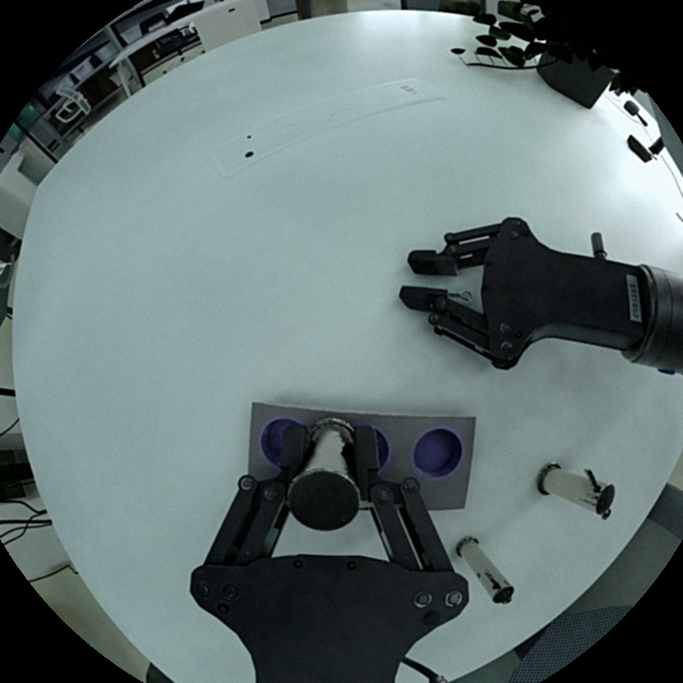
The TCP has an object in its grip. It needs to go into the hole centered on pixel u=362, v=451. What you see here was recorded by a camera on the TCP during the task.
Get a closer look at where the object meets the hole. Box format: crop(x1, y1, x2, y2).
crop(270, 350, 450, 530)
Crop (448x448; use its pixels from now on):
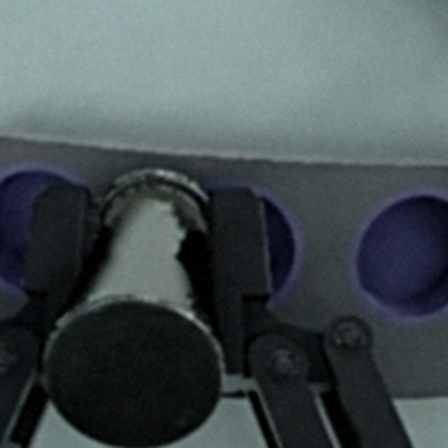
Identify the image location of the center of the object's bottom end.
[155, 231]
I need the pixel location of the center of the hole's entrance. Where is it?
[229, 252]
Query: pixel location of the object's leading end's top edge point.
[155, 168]
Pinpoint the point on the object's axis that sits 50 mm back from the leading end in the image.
[140, 328]
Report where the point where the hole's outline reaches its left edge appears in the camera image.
[163, 252]
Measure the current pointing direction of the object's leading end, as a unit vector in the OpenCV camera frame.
[0.01, 0.12, 0.99]
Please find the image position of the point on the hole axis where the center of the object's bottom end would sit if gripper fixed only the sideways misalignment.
[230, 258]
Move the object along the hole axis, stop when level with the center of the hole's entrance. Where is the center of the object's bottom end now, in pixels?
[158, 226]
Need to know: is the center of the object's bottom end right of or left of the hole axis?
left
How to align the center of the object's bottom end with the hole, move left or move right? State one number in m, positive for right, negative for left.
+0.0147
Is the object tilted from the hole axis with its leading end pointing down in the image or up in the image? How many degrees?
up, 4 degrees
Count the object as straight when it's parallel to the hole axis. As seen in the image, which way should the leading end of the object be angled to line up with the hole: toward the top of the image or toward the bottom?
bottom
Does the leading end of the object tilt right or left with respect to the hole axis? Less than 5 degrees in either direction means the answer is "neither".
neither
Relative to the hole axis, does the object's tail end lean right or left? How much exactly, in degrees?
right, 3 degrees
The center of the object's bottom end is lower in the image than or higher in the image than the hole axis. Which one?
higher
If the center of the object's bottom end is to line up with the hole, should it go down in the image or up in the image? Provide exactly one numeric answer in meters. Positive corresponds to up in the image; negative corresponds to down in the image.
-0.0055
